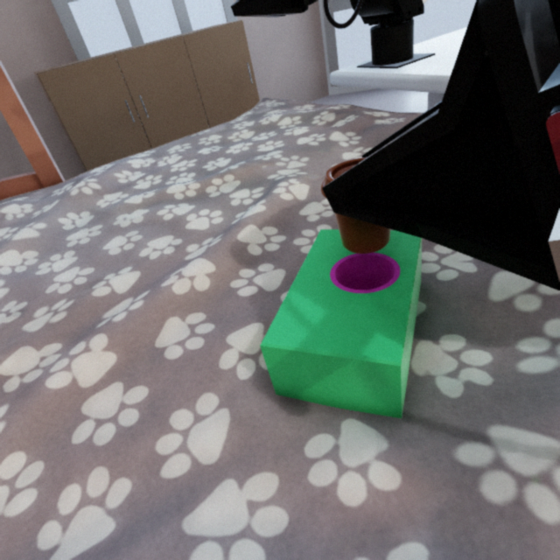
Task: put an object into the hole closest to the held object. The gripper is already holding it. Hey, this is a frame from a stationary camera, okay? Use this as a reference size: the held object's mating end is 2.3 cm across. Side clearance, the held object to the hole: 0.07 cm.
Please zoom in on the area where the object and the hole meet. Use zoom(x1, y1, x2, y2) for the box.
zoom(310, 200, 420, 310)
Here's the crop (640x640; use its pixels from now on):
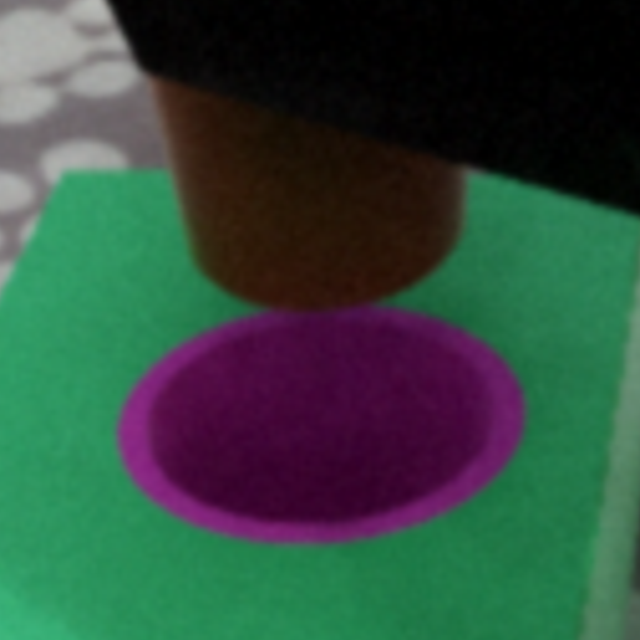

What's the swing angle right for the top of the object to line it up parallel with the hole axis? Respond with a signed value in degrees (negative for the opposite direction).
1

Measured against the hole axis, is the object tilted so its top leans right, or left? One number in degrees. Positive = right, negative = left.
-1

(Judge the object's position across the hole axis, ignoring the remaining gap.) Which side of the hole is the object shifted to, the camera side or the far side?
The far side, 9.9 mm.
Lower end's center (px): (326, 246)
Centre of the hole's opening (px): (316, 415)
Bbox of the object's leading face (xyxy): [190, 178, 466, 321]
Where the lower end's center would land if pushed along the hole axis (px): (333, 335)
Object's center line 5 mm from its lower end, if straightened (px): (322, 187)
